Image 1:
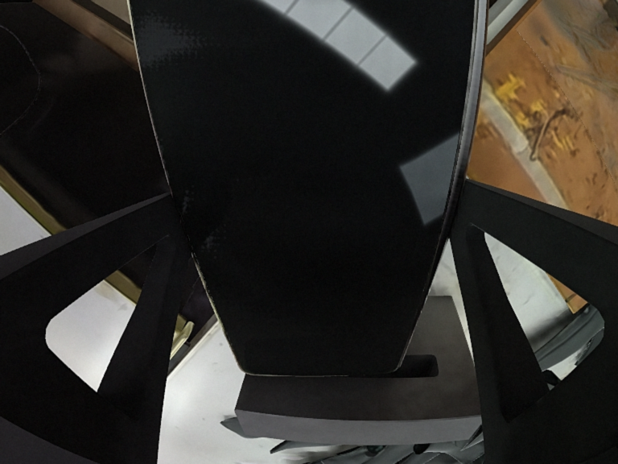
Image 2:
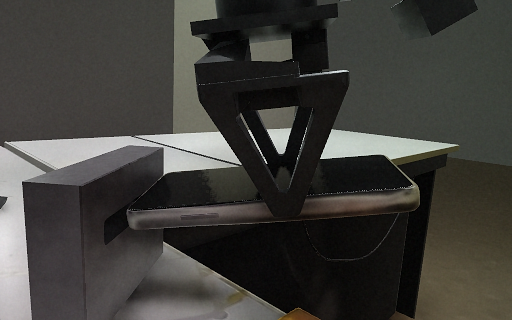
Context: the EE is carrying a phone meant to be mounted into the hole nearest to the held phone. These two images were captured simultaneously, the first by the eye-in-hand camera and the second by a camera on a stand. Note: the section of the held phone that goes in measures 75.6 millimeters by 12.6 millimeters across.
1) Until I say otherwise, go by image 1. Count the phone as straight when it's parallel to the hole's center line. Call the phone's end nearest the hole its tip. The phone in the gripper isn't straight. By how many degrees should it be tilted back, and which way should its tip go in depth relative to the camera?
9.1°, tip toward the camera

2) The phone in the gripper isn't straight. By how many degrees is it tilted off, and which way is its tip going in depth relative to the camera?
9.1°, tip away from the camera

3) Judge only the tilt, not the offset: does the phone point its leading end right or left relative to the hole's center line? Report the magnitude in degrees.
0.8° left

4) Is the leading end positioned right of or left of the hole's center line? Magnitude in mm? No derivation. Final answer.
19 mm left

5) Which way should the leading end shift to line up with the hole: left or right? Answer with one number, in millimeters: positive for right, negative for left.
+19

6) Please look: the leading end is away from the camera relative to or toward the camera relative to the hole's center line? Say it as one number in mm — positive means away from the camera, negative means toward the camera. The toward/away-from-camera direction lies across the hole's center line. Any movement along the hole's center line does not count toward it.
-2

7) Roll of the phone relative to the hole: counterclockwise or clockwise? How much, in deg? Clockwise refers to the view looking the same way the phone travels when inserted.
5.0° counterclockwise

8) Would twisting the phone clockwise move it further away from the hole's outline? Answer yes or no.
No
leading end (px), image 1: x=320, y=366
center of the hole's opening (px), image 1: x=360, y=365
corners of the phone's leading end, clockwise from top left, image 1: x=249, y=355, x=391, y=353, x=394, y=374, x=246, y=376
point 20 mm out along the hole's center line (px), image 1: x=364, y=339
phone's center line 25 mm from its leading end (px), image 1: x=319, y=340
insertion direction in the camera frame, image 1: [0.04, 0.87, 0.50]
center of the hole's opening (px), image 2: x=134, y=210
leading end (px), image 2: x=147, y=197
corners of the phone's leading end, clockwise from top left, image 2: x=123, y=210, x=163, y=173, x=166, y=188, x=127, y=229
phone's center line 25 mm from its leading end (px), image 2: x=184, y=194
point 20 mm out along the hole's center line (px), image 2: x=166, y=212
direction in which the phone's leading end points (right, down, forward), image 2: [-0.99, 0.09, 0.11]
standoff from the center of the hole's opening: 1 mm
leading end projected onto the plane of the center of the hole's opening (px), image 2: x=146, y=197
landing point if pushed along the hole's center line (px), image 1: x=320, y=367

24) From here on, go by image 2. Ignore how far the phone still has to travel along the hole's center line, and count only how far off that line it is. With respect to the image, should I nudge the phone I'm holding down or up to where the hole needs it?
down
